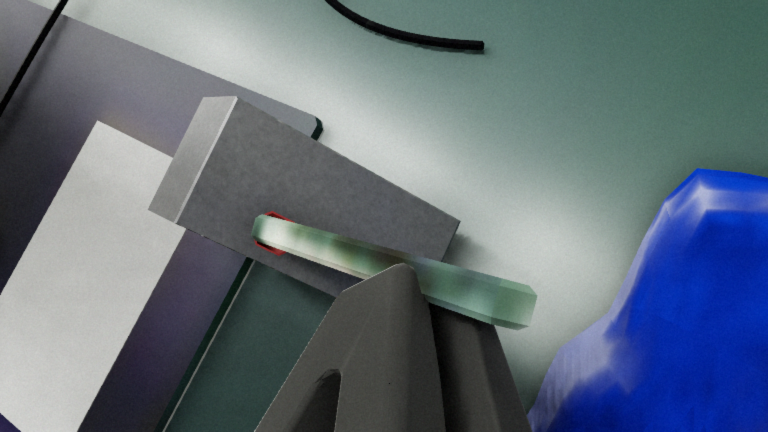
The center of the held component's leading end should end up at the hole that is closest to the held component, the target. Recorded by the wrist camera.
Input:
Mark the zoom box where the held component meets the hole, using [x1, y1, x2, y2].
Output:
[200, 130, 350, 280]
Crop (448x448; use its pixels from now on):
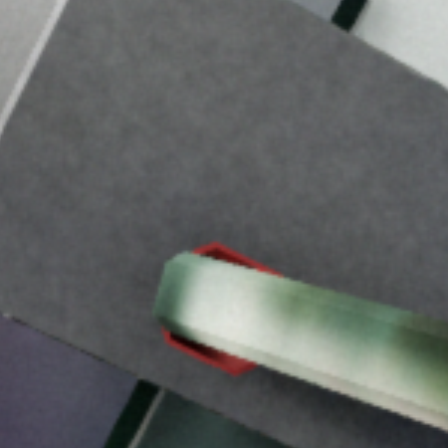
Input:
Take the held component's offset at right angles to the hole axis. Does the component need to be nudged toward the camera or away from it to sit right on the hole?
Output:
Away from it
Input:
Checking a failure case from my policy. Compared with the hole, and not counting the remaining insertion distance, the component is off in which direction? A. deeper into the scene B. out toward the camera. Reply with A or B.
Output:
B
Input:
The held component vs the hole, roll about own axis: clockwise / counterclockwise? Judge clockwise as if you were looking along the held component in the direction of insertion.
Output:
Counterclockwise
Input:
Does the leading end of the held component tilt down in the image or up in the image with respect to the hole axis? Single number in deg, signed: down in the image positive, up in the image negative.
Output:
1
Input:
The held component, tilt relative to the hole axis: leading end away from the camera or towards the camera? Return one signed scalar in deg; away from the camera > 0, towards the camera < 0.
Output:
0
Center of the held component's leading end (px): [198, 296]
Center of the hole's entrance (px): [225, 309]
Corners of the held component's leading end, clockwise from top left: [170, 247], [246, 267], [225, 345], [148, 325]
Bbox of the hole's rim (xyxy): [168, 250, 281, 367]
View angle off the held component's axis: 21°
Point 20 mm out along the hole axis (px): [340, 352]
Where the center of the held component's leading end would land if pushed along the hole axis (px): [158, 281]
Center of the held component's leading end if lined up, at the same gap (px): [267, 325]
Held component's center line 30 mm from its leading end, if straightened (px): [389, 368]
